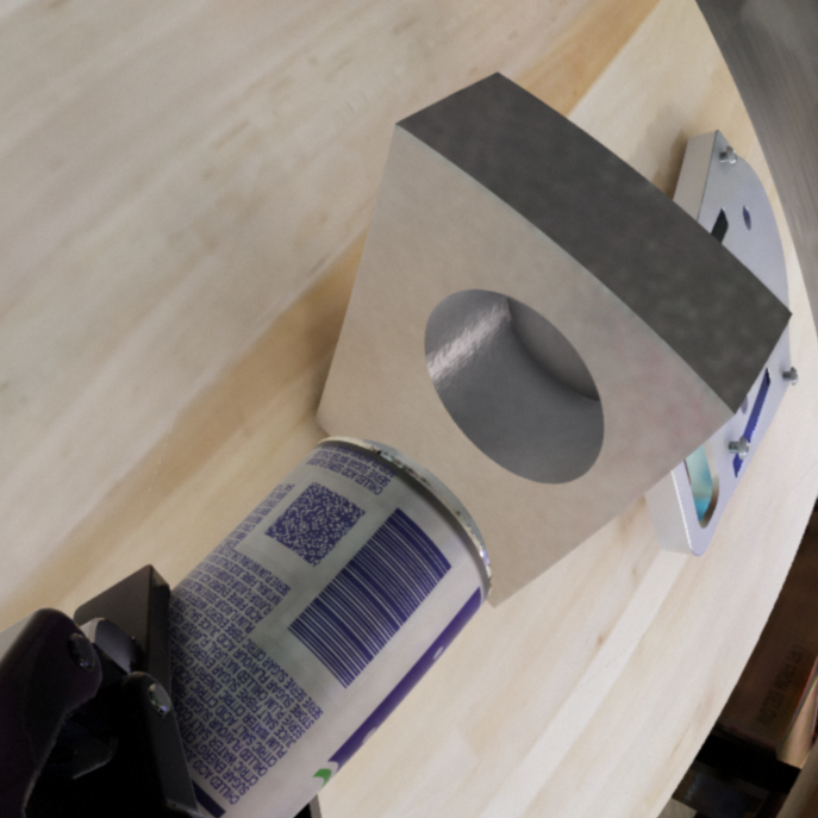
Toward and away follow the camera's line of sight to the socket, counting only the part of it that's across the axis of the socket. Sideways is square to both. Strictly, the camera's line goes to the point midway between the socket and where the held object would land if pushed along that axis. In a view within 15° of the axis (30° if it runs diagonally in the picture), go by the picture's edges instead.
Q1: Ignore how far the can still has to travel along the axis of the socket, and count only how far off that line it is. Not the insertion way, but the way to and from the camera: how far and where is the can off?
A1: 11.5 mm too far from the camera
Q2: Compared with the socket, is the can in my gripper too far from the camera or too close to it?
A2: It's too far from the camera.
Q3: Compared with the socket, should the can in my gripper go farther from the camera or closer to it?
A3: It should go closer to the camera.
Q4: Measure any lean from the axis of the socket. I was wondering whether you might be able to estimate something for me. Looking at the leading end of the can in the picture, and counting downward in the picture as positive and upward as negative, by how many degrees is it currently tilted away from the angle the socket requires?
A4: -6°
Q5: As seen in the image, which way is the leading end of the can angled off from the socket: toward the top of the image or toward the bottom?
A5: top
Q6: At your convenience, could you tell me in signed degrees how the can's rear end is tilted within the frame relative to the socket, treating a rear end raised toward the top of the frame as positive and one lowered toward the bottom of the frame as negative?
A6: -6°
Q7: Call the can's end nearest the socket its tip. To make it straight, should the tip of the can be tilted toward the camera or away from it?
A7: The tip should be tilted 4° away from the camera.
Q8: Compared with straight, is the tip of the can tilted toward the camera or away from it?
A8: The tip is tilted 4° toward the camera.
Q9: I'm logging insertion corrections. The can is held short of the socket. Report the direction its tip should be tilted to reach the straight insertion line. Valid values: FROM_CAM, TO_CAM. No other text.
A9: FROM_CAM
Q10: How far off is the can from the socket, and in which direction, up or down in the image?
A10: 5.0 mm down
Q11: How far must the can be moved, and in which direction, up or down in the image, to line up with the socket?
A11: 5.0 mm up
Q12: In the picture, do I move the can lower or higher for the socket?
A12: Move it higher in the picture.
